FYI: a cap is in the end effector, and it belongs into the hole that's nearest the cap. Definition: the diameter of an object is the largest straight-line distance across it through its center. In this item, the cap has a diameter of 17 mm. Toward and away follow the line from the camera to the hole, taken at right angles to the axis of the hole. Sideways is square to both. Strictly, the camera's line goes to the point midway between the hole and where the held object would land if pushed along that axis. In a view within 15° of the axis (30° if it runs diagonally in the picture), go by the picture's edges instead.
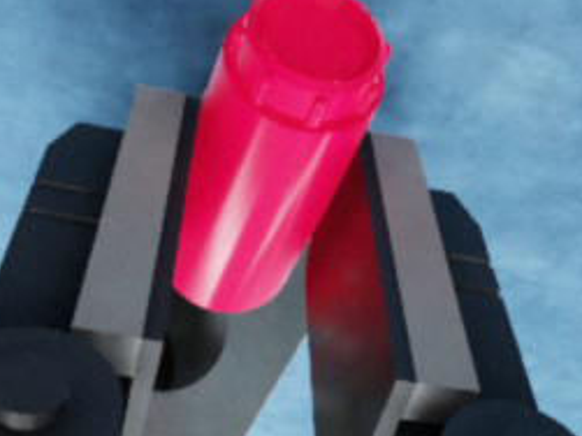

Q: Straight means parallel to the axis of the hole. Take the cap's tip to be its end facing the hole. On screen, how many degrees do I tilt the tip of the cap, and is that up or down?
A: 12°, up
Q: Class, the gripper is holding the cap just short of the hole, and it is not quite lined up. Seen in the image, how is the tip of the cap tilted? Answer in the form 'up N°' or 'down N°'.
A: down 12°
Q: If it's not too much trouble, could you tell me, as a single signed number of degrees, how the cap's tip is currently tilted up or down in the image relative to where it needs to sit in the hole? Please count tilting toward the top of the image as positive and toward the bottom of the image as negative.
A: -12°
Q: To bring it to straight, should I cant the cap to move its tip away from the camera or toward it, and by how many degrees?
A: Tip toward the camera, 8°
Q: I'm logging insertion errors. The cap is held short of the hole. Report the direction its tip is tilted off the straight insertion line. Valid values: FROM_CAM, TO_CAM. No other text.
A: FROM_CAM
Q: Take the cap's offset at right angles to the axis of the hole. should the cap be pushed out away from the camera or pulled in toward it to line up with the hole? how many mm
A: pulled in toward the camera, 1.8 mm
